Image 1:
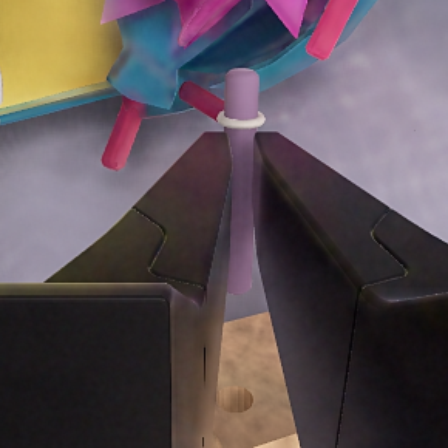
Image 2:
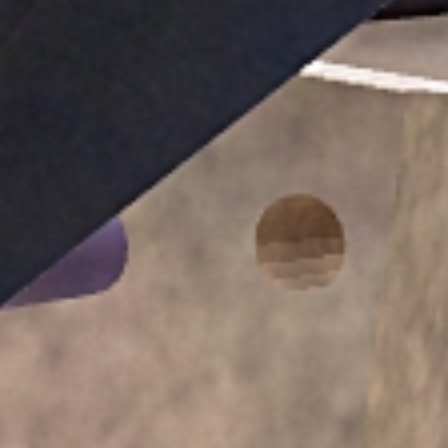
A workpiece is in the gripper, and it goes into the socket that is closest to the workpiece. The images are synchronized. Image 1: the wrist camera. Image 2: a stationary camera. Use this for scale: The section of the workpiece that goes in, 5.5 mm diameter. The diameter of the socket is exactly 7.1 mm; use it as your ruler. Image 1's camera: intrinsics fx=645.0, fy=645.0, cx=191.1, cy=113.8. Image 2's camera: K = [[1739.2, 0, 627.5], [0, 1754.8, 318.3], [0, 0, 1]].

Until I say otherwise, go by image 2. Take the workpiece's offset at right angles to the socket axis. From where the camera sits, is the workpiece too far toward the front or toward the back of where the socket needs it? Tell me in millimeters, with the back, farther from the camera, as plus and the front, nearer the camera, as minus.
-1.1 mm
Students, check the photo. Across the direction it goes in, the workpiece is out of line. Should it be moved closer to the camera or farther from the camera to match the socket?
Farther
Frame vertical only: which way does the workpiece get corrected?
Toward the bottom
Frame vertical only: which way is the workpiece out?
Toward the top
